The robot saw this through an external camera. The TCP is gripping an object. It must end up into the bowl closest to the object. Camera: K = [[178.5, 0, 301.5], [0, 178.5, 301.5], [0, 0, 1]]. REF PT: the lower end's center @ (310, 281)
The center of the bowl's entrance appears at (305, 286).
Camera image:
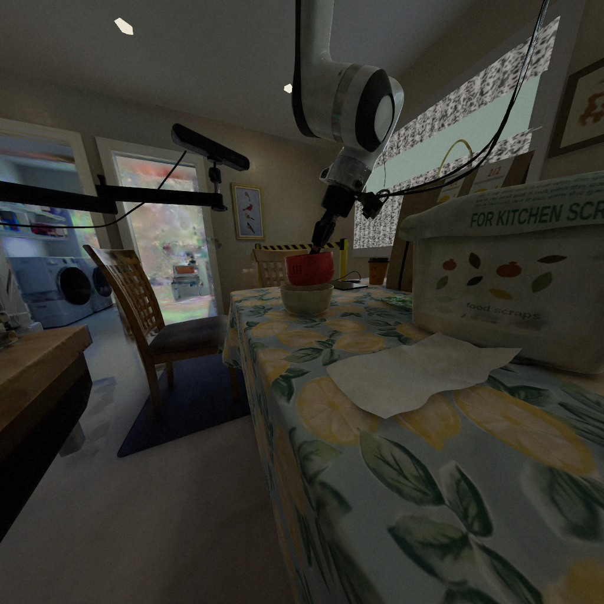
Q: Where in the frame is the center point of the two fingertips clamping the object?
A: (311, 258)

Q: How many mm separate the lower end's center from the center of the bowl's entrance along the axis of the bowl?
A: Hard to tell at this size: probably 0 to 21 mm. A closer look would settle it.

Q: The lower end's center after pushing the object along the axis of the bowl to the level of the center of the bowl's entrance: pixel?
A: (311, 286)

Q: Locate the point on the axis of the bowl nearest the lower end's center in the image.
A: (305, 281)

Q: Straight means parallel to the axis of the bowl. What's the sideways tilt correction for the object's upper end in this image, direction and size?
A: Right, 5°

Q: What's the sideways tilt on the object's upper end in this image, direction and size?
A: Left, 5°

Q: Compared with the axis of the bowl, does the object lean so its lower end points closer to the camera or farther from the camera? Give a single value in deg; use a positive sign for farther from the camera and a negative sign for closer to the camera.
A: 2
